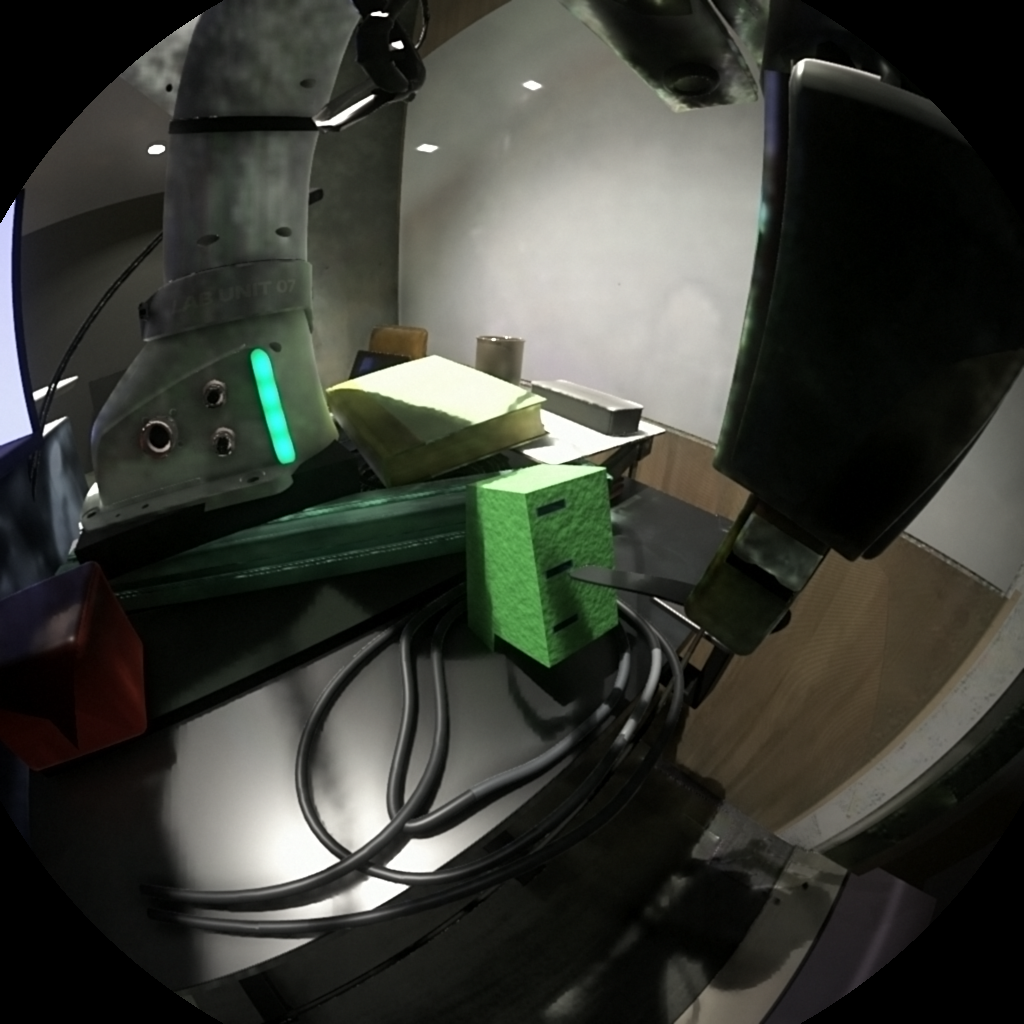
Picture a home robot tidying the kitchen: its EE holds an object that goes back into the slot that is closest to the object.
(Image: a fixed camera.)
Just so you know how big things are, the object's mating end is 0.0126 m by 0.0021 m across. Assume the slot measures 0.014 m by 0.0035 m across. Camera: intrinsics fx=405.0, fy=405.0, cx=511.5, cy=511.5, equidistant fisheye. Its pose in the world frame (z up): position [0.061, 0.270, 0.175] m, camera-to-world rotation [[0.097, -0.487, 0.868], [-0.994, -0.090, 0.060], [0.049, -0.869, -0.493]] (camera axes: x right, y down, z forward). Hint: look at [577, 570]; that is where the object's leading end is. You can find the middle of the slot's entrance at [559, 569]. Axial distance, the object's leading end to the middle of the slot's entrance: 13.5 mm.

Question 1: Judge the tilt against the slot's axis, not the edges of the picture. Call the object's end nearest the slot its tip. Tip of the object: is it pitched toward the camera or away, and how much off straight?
Away, 2°
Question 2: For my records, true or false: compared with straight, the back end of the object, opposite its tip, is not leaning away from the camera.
True
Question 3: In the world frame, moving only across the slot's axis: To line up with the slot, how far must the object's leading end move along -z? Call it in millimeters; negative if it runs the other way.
3.5
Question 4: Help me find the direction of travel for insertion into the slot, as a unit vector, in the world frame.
[0.71, 0.63, -0.32]
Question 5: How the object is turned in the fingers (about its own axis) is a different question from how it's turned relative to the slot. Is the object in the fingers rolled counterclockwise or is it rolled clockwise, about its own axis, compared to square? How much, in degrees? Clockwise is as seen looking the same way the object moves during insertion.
clockwise, 1 degree
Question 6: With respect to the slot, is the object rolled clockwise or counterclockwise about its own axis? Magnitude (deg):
clockwise, 2 degrees
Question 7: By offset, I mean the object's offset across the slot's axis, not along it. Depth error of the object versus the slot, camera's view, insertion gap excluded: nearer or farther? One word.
nearer
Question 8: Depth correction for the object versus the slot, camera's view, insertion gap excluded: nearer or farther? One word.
farther
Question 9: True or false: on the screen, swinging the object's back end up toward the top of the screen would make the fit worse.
True
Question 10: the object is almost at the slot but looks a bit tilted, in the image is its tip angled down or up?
its tip is angled down.
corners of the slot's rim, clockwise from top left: [546, 571], [571, 559], [571, 567], [547, 578]
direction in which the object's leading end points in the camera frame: [-0.56, -0.08, 0.83]
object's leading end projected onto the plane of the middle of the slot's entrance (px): [554, 562]
